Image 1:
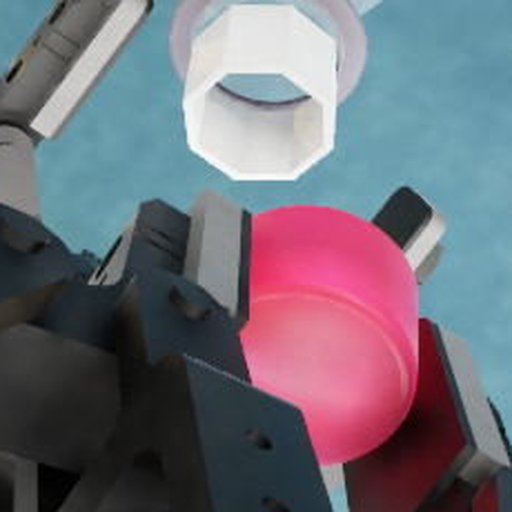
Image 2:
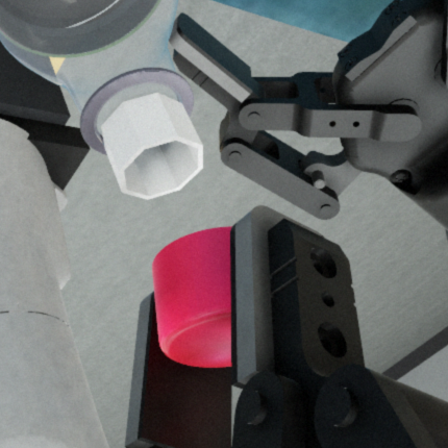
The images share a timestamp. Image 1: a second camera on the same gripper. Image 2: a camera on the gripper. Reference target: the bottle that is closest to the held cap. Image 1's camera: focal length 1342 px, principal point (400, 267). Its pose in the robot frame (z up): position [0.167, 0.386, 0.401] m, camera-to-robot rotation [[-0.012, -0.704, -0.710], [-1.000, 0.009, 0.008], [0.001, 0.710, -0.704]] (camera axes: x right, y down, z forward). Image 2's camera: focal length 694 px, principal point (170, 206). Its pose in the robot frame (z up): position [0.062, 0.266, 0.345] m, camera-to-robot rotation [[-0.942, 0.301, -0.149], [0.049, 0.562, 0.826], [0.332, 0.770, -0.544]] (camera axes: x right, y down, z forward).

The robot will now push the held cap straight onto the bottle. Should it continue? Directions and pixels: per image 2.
Not yet. Tilt the held cap's tail end 14° to the right, pivoting on its leading end. Move the held cap 3.4 mm to the left and 9.0 mm away from the viewer. Then guide it straight on.
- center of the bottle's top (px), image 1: (259, 125)
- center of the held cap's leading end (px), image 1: (310, 299)
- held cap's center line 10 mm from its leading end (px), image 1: (304, 341)
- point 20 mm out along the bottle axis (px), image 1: (249, 212)
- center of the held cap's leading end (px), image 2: (219, 262)
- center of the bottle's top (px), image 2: (161, 169)
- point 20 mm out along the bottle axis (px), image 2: (188, 230)
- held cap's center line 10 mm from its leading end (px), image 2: (225, 303)
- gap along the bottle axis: 36.1 mm
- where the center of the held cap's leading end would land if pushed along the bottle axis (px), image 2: (165, 144)
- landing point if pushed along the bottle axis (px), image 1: (320, 132)
